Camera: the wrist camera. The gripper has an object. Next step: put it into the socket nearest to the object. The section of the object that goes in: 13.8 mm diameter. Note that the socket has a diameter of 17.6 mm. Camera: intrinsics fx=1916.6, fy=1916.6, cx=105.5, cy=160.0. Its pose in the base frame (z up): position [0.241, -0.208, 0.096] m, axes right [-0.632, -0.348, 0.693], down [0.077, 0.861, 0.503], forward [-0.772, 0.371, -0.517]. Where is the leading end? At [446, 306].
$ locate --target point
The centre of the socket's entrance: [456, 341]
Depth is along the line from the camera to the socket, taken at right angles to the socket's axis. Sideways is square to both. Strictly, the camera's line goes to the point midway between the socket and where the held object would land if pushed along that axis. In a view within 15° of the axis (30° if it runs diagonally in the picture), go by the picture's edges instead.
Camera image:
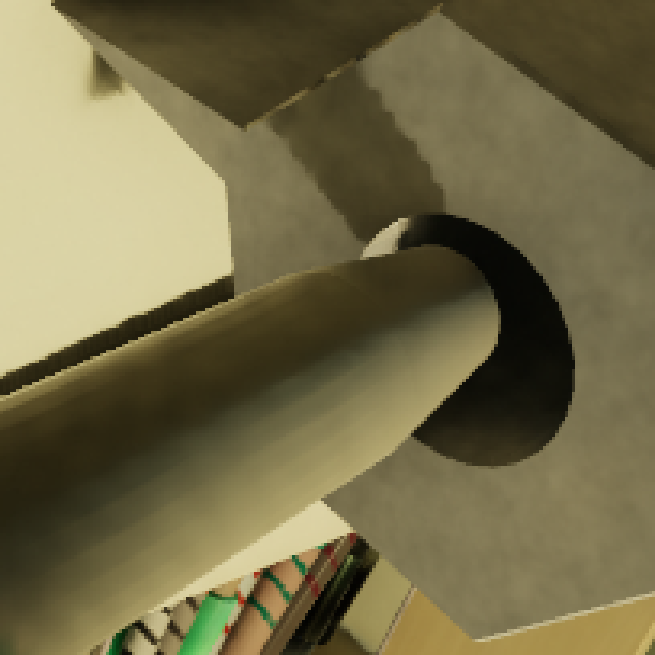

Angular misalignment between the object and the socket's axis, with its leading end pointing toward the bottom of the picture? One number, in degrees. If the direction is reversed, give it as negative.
1

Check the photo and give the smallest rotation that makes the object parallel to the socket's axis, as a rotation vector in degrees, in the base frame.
[0, -1, 0]

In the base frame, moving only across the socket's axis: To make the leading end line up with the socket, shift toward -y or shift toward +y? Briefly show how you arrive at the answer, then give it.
Move toward the bottom of the picture ≈ 2.3 mm, along [-0.12, 0.51, 0.85]
Move further from the camera ≈ 2.4 mm, along [-0.19, 0.83, -0.53]
y: 2.3 × 0.51 + 2.4 × 0.83 = 3.2 mm
Final answer: +y

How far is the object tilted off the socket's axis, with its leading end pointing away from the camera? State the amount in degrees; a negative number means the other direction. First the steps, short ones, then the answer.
If it were straight, the object would be seen about 41° from end-on
It's seen about 41° from end-on
Its back end leans 41 - 41 = 0°
Final answer: 0

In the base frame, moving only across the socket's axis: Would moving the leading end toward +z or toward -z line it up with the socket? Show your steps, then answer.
Move toward the bottom of the picture ≈ 2.3 mm, along [-0.12, 0.51, 0.85]
Move further from the camera ≈ 2.4 mm, along [-0.19, 0.83, -0.53]
z: 2.3 × 0.85 + 2.4 × -0.53 = 0.7 mm
Final answer: +z

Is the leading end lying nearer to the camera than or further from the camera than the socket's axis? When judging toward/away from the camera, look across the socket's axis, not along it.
nearer

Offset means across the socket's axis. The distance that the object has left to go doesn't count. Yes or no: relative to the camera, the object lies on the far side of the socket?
No

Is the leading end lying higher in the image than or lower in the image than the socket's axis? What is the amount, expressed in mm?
higher, 2.3 mm

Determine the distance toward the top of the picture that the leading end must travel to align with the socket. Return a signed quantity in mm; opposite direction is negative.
-2.3

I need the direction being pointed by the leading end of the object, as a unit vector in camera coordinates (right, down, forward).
[0.70, -0.26, 0.66]

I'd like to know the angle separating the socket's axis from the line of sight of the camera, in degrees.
41 degrees

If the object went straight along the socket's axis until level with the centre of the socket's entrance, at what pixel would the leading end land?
[462, 297]
